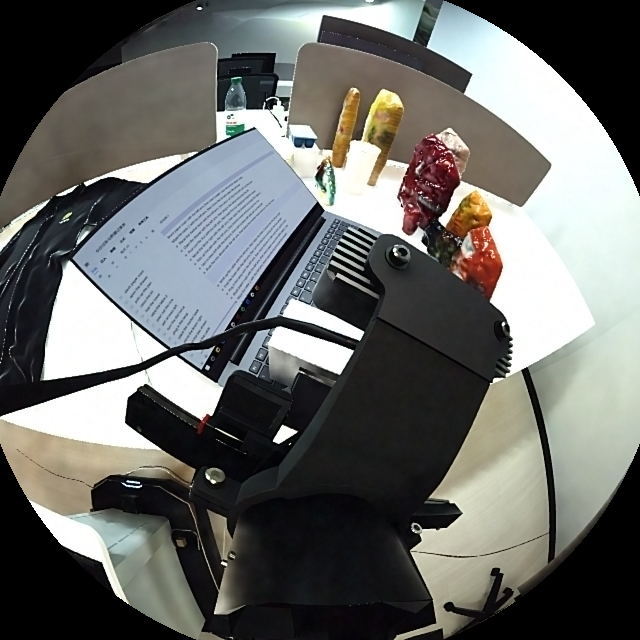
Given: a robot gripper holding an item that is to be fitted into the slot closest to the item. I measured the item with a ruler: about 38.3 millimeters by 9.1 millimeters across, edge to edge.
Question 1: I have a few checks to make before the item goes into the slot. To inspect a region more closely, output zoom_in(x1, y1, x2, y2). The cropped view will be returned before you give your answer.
zoom_in(260, 320, 380, 440)
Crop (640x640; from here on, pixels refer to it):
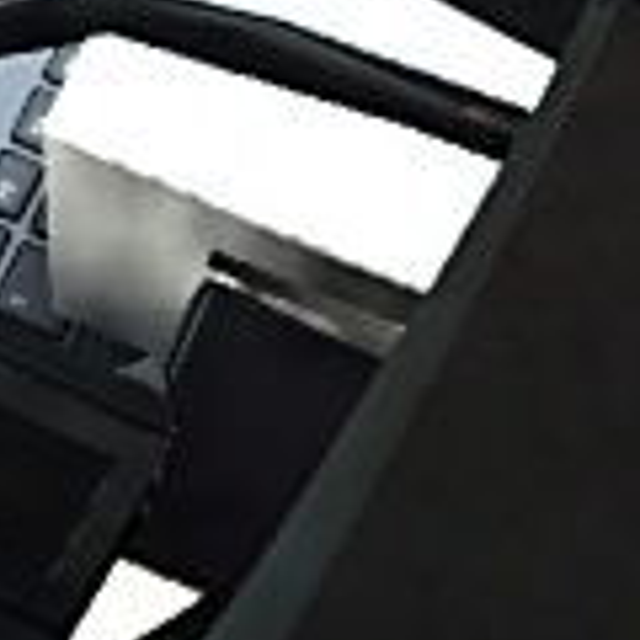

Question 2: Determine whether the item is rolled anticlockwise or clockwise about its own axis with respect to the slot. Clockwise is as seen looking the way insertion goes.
clockwise

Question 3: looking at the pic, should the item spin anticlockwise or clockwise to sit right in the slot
anticlockwise

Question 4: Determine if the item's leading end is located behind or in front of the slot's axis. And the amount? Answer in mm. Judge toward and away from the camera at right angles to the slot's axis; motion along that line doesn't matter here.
Can't tell exactly from this view: probably between 10.0 mm in front and 1.0 mm behind. A closer look or another angle would help.

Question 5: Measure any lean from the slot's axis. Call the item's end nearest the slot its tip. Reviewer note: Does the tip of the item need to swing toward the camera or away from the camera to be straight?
The tip needs to swing 7° toward the camera.

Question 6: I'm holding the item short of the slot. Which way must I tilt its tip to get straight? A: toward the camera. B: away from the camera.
A
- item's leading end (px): (319, 339)
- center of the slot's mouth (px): (331, 309)
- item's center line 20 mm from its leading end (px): (272, 465)
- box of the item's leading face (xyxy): [190, 271, 448, 400]
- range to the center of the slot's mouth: 18.6 cm
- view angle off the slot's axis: 72°
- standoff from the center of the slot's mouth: 6.4 mm
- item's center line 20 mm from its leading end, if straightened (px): (269, 468)
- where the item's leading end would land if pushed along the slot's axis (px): (334, 300)
